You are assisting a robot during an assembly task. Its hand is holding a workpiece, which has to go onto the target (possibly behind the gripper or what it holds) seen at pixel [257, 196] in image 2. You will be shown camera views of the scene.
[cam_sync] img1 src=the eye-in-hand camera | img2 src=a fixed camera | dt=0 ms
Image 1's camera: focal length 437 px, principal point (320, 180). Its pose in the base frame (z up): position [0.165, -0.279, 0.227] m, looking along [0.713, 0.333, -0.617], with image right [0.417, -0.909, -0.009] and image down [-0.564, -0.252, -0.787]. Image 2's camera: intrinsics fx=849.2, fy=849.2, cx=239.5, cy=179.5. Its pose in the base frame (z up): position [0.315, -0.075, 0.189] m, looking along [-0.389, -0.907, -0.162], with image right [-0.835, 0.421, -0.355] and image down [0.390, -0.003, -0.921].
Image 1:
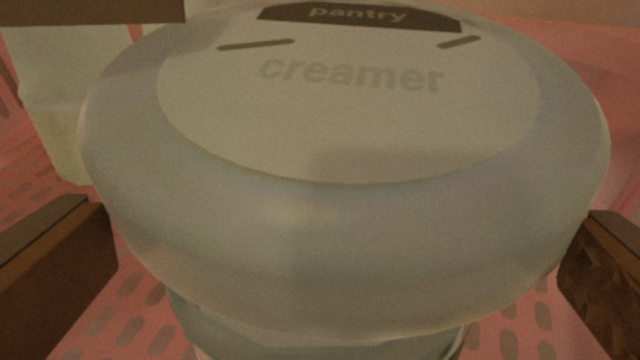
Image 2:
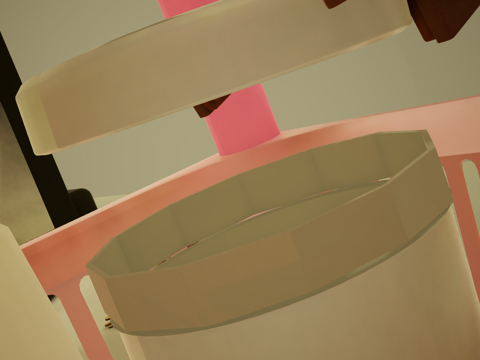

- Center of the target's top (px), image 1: (319, 206)
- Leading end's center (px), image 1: (340, 142)
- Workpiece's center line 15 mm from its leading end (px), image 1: (342, 76)
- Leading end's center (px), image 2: (223, 93)
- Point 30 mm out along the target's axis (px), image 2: (209, 69)
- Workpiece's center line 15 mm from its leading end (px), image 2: (201, 30)
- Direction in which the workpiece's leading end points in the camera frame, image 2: [0.33, 0.94, 0.12]
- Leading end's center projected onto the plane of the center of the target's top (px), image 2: (260, 188)
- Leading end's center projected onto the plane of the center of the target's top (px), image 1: (338, 225)

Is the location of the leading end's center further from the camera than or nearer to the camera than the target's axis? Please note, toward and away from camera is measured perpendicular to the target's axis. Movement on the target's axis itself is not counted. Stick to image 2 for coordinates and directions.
Further

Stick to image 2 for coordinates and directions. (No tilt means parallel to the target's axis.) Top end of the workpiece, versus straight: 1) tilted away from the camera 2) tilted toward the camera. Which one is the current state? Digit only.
1

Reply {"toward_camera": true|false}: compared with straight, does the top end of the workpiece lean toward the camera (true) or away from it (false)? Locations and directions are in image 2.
{"toward_camera": false}

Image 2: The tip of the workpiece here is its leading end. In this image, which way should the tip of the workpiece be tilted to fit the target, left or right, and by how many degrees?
Right, 1.6 degrees

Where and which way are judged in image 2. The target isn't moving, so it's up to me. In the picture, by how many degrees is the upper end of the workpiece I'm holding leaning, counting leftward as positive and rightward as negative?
-1.6°

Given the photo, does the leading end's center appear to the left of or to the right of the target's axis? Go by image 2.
Right

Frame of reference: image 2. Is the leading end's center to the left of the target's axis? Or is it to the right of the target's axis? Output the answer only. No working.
Right
